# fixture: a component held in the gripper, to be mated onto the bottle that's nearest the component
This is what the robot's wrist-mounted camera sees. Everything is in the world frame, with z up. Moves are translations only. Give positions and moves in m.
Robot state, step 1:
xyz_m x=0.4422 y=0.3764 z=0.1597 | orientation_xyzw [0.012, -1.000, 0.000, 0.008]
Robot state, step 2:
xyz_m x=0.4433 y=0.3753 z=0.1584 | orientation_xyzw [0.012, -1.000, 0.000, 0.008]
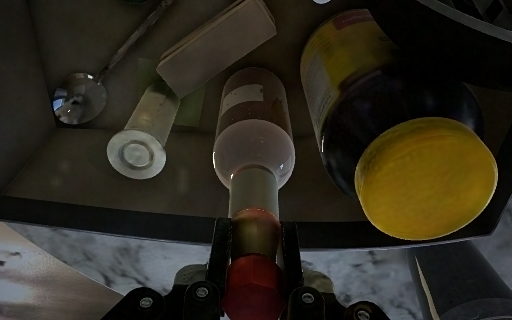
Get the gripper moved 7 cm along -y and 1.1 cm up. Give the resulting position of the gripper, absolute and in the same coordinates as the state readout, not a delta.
x=0.4433 y=0.3053 z=0.1694

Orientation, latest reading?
[0.012, -1.000, 0.000, 0.008]

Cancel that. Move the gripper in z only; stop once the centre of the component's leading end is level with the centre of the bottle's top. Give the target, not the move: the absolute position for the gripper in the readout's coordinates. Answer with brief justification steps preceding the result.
Now at x=0.4433 y=0.3753 z=0.1584
Move by x=0.0000 y=0.0000 z=-0.0050
x: 0.4433 + 0.0000 = 0.4433
y: 0.3753 + 0.0000 = 0.3753
z: 0.1584 - 0.0050 = 0.1534
So: x=0.4433 y=0.3753 z=0.1534

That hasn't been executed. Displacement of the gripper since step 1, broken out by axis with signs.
x=0.0011 y=-0.0011 z=-0.0013
